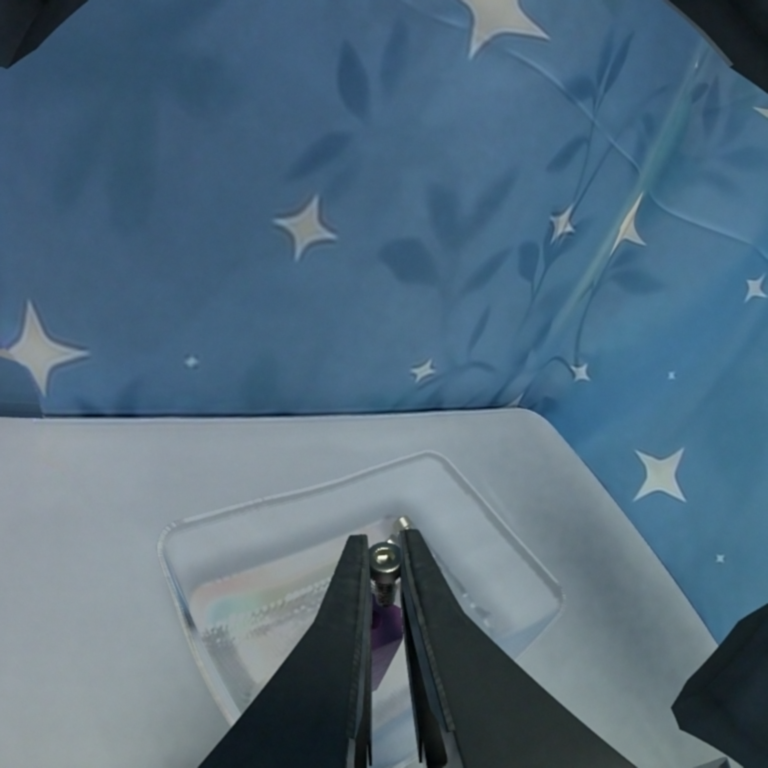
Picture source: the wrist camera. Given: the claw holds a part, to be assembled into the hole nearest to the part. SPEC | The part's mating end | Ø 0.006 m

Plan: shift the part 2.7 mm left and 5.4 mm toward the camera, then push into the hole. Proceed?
Not yet. Swing the part's rear end 8.7 degrees right and 17.1 degrees away from the camera, pivoting on its leading end. Then make that move, and guide it straight in.
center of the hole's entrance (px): (369, 619)
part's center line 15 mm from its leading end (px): (385, 578)
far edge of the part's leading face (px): (387, 591)
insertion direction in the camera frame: [-0.22, 0.92, 0.32]
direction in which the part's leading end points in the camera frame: [0.01, 0.84, 0.55]
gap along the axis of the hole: 5.4 mm
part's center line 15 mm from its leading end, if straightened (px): (396, 568)
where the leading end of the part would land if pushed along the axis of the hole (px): (381, 609)
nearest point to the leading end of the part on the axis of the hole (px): (372, 609)
